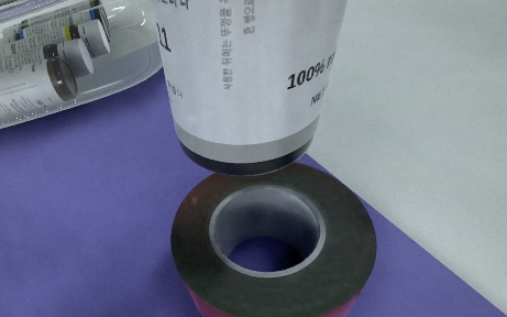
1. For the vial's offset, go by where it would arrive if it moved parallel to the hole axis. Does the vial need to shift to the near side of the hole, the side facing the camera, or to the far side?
far
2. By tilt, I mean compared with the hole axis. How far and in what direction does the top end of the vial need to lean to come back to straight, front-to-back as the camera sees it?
2° toward the camera
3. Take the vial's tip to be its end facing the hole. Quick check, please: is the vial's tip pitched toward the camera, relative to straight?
Yes
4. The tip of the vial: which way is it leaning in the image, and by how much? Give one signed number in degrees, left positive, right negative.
3°
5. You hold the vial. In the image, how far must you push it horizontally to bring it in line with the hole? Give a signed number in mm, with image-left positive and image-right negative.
-3.9 mm
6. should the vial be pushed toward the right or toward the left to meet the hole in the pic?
toward the right
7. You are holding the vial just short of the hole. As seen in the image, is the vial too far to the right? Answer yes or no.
No
